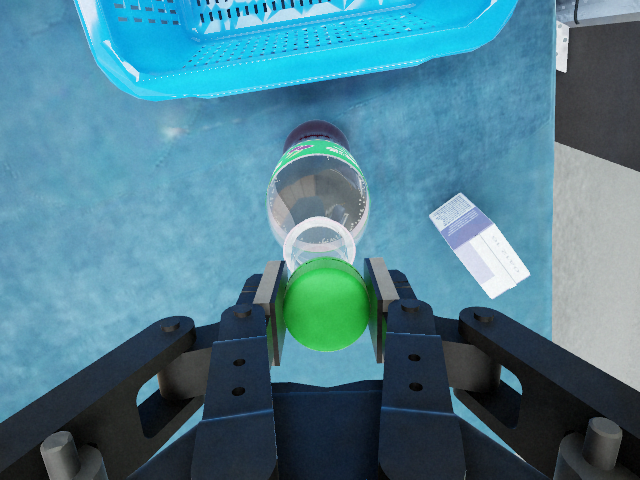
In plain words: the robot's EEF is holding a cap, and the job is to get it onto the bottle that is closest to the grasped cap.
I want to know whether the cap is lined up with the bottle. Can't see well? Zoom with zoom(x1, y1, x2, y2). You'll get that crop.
zoom(240, 200, 380, 340)
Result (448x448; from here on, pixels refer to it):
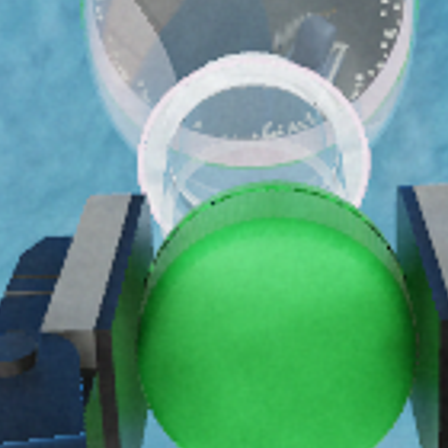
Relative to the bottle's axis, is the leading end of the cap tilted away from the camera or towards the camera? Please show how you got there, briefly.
Leading end at [275, 307]
10 mm back along its center line: [276, 337]
If it were straight, that would be at [277, 356]
The difference has a component of 17.9 px towards the camera
At about 7.73 px/mm, that's 17.9 / 7.73 = 2.3 mm
Its back end leans asin(2.3 / 10) = 13° that way, so its leading end points away from the camera
Answer: Away
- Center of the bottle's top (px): [255, 222]
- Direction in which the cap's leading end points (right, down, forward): [0.00, -0.19, 0.98]
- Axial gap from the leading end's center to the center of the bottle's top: 21.4 mm
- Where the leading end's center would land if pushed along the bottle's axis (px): [270, 220]
